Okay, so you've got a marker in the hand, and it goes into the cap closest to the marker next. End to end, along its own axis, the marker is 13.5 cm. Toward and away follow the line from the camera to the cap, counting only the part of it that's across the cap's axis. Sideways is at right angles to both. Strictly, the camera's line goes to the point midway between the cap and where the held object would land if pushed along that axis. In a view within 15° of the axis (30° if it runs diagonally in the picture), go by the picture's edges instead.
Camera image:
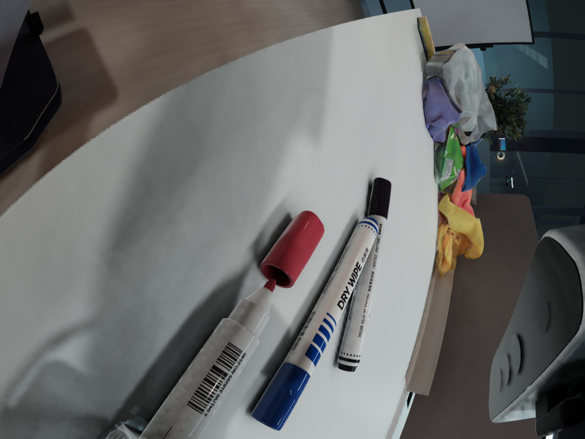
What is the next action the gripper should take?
Shift the marker 2.5 mm away from the viewer. Then slide it straight in.
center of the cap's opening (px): (276, 275)
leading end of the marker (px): (274, 279)
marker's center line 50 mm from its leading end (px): (197, 395)
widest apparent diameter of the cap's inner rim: 32 px
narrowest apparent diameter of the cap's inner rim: 15 px
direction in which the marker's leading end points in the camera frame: [0.45, -0.64, 0.62]
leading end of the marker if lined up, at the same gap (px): (272, 281)
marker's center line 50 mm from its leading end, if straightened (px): (196, 394)
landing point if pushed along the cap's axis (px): (278, 273)
